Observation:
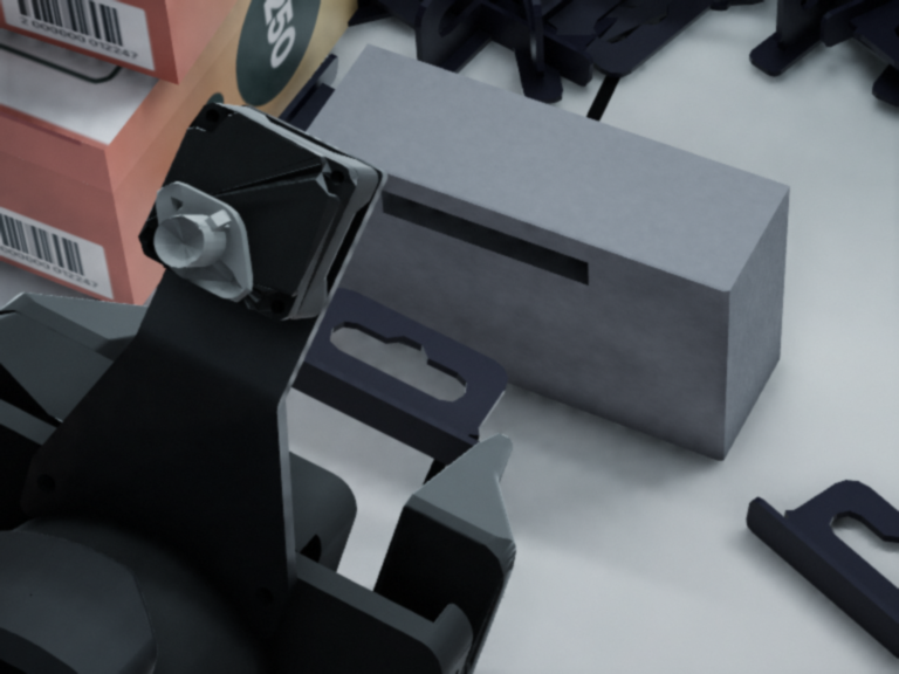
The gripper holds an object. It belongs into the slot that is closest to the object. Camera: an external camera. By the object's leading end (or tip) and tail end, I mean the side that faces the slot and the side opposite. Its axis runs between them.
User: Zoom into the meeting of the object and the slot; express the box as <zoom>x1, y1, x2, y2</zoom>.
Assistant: <zoom>220, 110, 590, 480</zoom>
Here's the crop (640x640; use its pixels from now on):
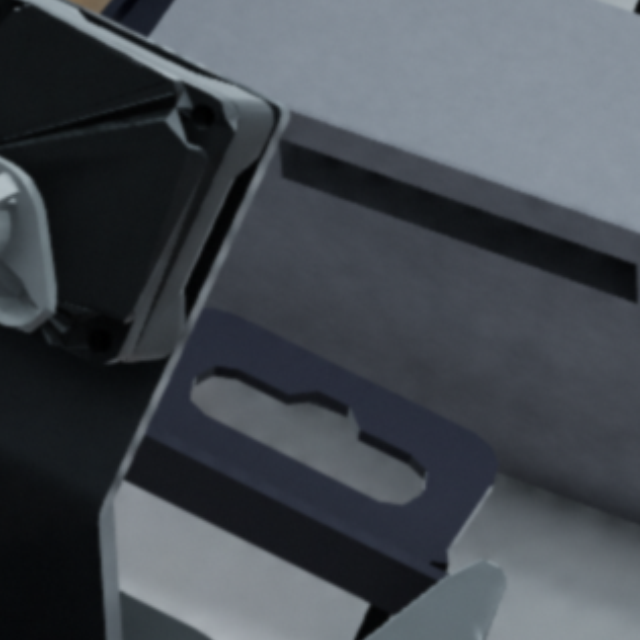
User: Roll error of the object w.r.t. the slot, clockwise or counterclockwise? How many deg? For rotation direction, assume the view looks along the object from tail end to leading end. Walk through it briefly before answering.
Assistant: Across its leading end, its midline runs from [205, 305] to [499, 450]
Matched to the slot, that would run from [204, 324] to [501, 431]
So it's rolled about 10° clockwise
Answer: clockwise, 10°
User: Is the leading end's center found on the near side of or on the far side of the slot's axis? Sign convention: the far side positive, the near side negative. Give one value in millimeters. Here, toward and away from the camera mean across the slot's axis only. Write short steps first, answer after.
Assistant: Leading end at [351, 377], slot at [456, 220]
Gap along the axis ≈ 28.1 mm
Pushed straight in, it lands at [461, 205]
Its miss has a component of 15.0 px to the near side
Scale that way ≈ 4.91 px/mm
Offset = 15.0 / 4.91 = 3.1 mm
Answer: -3.1
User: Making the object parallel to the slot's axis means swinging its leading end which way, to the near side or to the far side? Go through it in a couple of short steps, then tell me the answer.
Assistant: If it were straight, the object would be seen about 57° from end-on
It's seen about 51° from end-on
Its tail end leans 57 - 51 = 6° to the near side, so its leading end points to the far side
Answer: near side
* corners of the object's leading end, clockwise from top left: [206, 300], [500, 445], [497, 455], [204, 310]
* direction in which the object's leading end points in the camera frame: [0.45, -0.63, 0.63]
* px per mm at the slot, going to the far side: 4.9
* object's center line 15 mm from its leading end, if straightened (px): [290, 473]
